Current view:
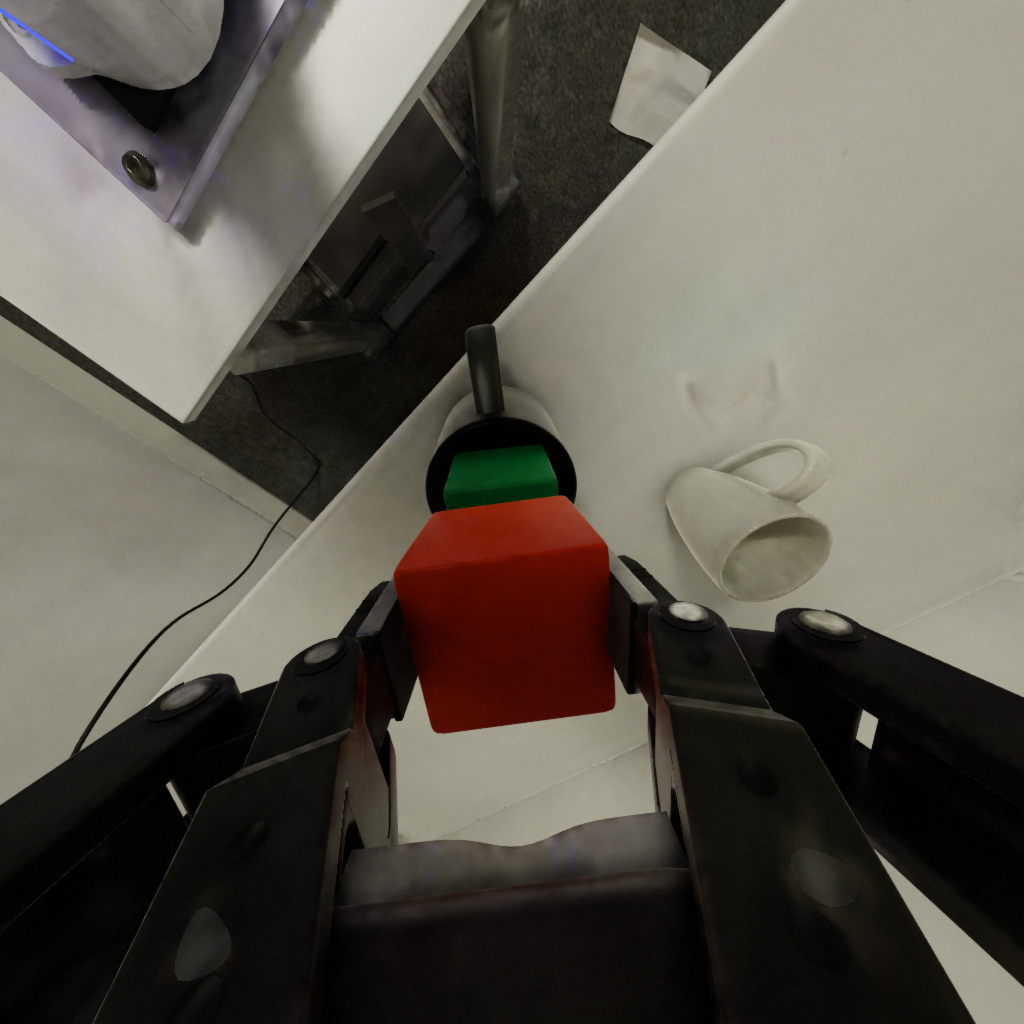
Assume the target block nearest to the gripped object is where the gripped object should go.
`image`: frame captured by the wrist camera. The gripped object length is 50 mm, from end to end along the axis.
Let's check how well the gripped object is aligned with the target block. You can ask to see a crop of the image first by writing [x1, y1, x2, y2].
[270, 430, 620, 780]
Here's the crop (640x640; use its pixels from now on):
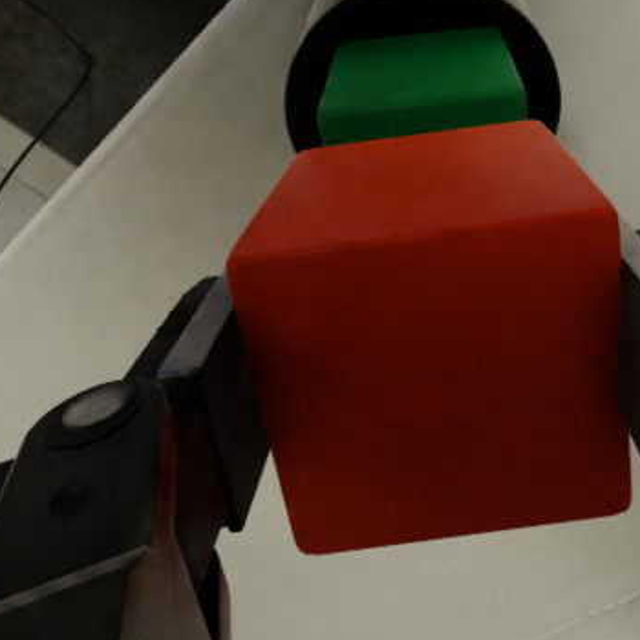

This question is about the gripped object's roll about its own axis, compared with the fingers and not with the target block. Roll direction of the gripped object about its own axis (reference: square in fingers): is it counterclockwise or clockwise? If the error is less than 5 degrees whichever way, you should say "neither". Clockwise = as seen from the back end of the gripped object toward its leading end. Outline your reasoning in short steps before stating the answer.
Across its leading end, its midline runs from [320, 257] to [549, 226]
Square in the fingers, that would run from [319, 254] to [549, 229]
So it's rolled about 1° counterclockwise
So: neither

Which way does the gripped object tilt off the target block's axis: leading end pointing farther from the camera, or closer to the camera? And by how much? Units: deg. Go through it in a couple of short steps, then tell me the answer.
If it were straight, the gripped object would be seen about 39° from end-on
It's seen about 25° from end-on
Its back end leans 39 - 25 = 14° closer to the camera, so its leading end points farther from the camera
So: farther, 14 degrees

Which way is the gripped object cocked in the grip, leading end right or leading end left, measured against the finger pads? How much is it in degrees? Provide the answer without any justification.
left, 1 degree

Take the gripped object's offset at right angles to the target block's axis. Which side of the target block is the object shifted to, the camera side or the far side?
The camera side, 3.2 mm.

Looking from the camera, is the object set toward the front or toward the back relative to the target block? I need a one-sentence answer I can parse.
It is set toward the front.

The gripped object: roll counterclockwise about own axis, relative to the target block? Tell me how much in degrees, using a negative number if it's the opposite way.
1

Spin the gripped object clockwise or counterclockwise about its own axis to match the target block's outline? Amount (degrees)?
clockwise, 1 degree

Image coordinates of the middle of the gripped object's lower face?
[434, 241]

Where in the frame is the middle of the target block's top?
[431, 190]

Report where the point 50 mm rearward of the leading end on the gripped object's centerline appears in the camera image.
[445, 401]

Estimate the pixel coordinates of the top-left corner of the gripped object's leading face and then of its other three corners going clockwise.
[297, 149], [540, 116], [557, 325], [340, 354]

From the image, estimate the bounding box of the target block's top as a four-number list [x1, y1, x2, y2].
[314, 90, 531, 275]

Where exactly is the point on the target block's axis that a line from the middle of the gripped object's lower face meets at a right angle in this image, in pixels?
[436, 253]

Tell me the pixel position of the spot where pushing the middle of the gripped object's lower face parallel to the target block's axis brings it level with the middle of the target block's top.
[430, 179]
